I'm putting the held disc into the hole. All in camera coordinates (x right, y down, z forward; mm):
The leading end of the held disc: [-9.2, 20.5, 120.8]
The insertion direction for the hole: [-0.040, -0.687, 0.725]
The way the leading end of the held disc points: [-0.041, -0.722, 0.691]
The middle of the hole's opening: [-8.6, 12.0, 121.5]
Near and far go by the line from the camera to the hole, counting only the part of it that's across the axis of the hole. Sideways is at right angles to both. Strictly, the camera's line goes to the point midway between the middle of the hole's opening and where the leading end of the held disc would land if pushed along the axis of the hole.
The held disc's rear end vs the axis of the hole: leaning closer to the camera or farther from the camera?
farther

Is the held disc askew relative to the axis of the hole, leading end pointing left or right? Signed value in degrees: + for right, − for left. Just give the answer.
0

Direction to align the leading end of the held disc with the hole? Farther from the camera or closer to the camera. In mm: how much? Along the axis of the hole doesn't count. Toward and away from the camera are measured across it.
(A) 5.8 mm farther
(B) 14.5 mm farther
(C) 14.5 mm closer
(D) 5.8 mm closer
D

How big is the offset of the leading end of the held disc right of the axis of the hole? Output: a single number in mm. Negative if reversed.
-0.5
